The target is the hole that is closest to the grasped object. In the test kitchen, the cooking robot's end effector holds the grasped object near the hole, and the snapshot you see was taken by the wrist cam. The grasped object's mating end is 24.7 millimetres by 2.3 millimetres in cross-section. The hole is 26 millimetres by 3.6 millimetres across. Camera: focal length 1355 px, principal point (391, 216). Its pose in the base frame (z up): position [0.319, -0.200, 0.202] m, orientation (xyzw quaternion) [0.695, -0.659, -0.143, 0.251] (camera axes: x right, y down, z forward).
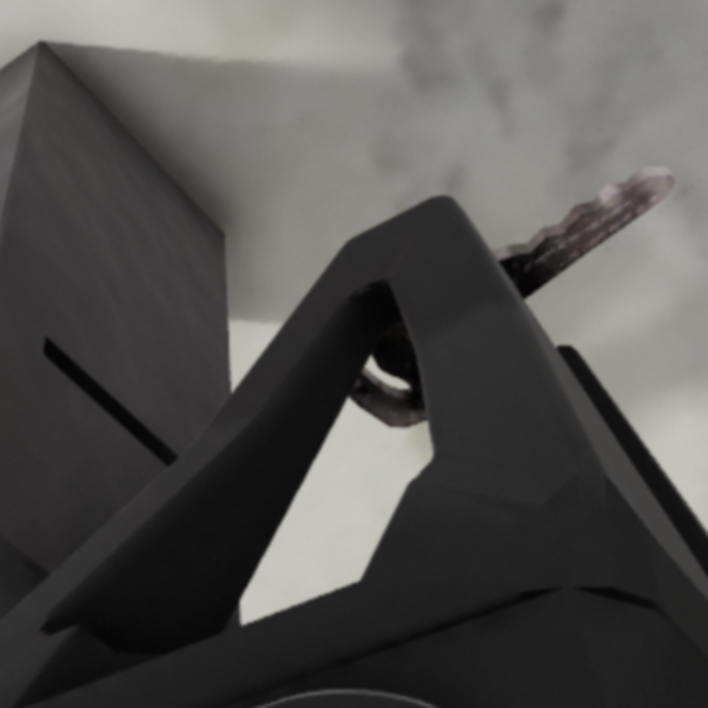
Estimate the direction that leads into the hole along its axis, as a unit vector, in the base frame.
[-0.63, 0.78, 0.00]

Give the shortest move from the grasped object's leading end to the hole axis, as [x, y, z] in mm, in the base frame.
[7.6, 6.2, -7.5]

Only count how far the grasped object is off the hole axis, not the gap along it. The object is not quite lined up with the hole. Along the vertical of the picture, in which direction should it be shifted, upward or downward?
Upward

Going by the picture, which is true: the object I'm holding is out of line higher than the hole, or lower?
lower

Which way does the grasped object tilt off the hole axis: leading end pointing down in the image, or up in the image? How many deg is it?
1.4° down

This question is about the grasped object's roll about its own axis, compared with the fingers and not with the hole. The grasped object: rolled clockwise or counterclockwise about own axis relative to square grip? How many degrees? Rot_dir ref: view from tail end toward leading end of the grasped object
2.2° counterclockwise

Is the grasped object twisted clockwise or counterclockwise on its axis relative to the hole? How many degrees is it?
0.7° counterclockwise

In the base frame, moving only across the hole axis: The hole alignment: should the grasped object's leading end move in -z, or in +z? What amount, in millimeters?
8 mm -z

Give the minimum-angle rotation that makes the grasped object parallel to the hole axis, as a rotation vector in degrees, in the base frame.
[-1, -1, -1]
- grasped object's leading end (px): (342, 388)
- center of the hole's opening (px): (116, 410)
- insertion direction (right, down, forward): [-0.82, 0.53, 0.21]
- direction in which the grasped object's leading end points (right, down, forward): [-0.81, 0.55, 0.19]
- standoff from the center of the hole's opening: 26 mm
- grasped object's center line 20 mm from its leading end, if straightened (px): (483, 302)
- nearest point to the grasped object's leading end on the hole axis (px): (289, 299)
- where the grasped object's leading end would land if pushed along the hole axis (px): (166, 497)
